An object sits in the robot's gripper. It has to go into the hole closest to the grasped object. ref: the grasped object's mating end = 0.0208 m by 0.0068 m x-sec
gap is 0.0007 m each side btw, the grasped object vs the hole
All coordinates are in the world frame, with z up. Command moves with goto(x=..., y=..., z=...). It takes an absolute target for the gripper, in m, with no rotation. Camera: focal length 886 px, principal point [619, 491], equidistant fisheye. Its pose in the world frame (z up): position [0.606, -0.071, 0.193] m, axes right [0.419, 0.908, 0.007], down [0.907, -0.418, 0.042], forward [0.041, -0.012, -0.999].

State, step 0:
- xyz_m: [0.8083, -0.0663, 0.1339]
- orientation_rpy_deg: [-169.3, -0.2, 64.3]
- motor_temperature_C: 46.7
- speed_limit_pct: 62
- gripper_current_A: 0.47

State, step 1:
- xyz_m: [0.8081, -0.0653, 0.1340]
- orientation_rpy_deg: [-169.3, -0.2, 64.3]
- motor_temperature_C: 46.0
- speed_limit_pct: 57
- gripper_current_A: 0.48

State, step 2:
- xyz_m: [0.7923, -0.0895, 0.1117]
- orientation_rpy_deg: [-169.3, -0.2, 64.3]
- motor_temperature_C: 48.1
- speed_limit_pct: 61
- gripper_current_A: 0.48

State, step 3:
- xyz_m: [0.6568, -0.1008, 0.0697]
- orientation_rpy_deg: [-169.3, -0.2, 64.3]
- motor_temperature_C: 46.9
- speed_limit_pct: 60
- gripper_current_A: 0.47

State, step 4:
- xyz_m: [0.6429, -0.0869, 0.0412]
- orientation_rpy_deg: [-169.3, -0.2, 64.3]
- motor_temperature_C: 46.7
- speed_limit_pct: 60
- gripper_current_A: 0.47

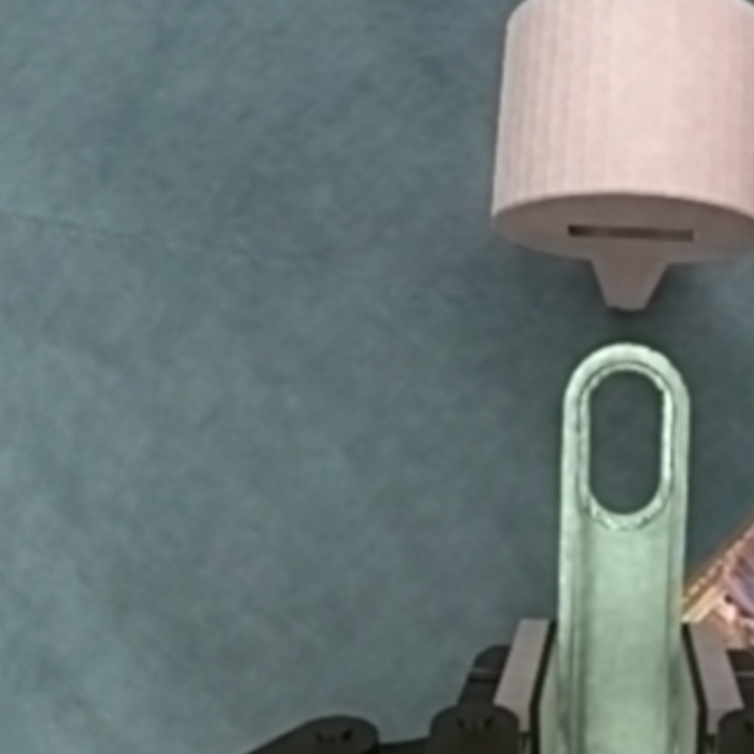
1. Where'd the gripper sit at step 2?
[0.7923, -0.0895, 0.1117]
